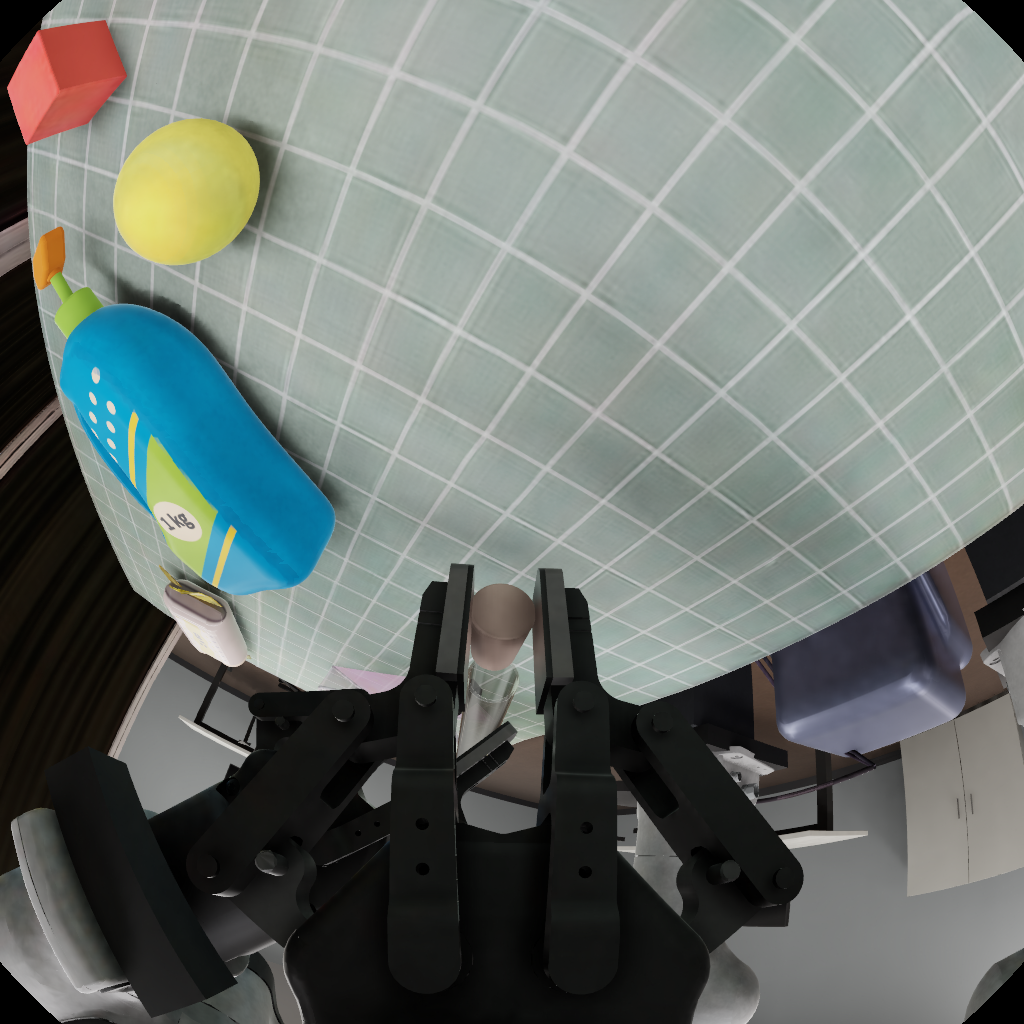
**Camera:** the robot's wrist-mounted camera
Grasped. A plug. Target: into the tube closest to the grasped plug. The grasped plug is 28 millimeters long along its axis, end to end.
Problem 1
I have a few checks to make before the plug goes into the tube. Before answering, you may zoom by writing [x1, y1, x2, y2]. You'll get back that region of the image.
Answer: [430, 570, 580, 720]
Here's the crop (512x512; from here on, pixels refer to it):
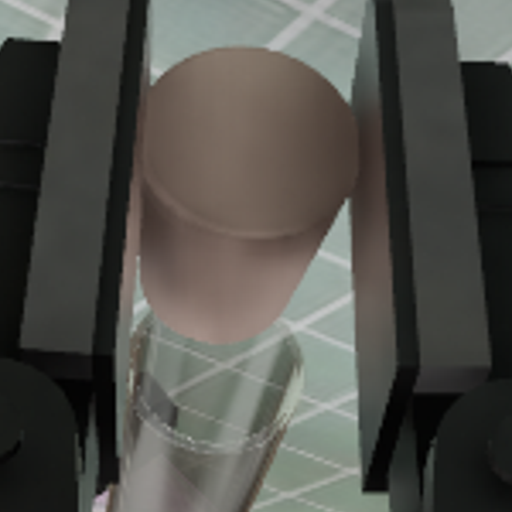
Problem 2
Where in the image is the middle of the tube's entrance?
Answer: x=215, y=366
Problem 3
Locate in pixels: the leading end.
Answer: x=215, y=276
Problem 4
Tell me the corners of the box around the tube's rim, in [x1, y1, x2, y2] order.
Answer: [135, 294, 294, 441]
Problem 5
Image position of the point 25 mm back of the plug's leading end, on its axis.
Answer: x=245, y=151
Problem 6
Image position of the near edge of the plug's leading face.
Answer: x=197, y=344
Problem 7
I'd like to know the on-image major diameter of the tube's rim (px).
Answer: 159 px
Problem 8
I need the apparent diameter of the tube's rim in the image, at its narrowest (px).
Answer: 144 px
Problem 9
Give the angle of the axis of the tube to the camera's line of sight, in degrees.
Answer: 21°
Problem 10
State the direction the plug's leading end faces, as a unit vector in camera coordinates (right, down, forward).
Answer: [-0.14, 0.68, 0.72]
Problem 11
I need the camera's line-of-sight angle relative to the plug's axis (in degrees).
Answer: 27°
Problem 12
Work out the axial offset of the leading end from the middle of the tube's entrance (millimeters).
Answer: 13 mm
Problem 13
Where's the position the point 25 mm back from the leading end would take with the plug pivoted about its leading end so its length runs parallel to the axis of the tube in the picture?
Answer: x=243, y=160
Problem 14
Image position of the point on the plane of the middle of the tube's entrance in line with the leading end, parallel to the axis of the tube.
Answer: x=203, y=324
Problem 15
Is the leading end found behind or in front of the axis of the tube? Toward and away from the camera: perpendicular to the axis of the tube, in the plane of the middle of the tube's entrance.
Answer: behind
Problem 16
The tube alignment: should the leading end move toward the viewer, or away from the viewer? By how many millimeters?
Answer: toward, 4 mm
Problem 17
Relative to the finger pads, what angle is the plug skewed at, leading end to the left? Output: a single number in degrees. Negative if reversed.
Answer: 4
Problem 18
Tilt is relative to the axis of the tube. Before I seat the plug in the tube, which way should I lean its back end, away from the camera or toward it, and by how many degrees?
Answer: Toward the camera, by 2 degrees.
